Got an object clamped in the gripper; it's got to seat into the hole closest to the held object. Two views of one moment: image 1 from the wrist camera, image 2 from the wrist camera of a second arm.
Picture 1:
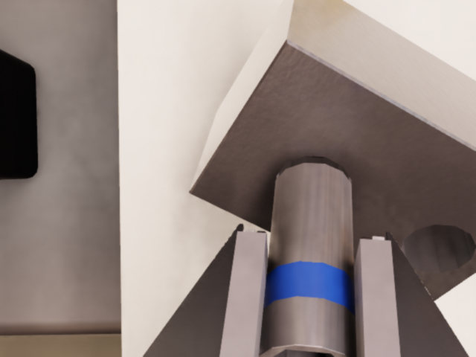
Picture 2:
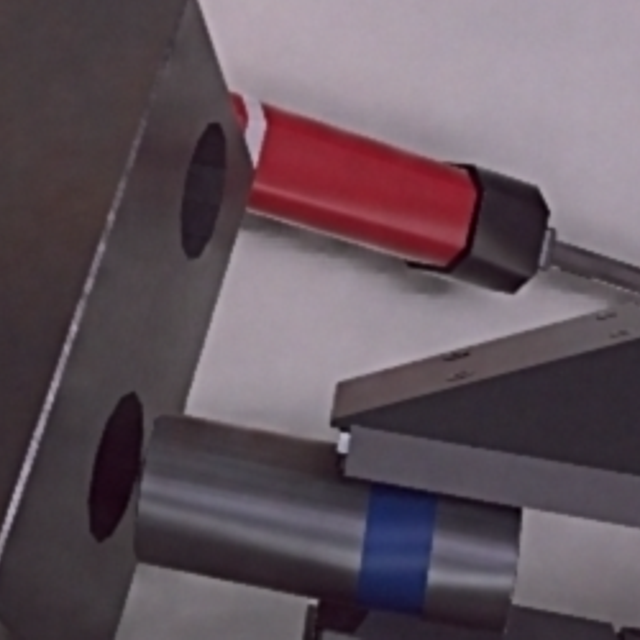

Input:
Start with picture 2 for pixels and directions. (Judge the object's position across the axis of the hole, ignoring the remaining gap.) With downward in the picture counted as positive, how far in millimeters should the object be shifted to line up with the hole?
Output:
-1.3 mm
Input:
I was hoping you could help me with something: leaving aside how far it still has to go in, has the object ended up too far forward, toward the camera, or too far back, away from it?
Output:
forward
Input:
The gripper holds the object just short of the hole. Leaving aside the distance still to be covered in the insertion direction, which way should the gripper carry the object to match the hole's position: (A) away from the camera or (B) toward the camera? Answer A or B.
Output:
A
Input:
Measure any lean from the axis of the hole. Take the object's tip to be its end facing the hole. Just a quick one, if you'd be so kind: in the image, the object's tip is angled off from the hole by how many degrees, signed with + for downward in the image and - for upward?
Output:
+3.7°
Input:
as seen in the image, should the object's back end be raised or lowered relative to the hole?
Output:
it should be lowered.
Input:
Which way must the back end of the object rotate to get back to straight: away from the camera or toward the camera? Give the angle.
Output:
Toward the camera, 9.2°
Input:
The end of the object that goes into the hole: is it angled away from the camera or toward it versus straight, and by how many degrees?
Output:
Toward the camera, 9.2°
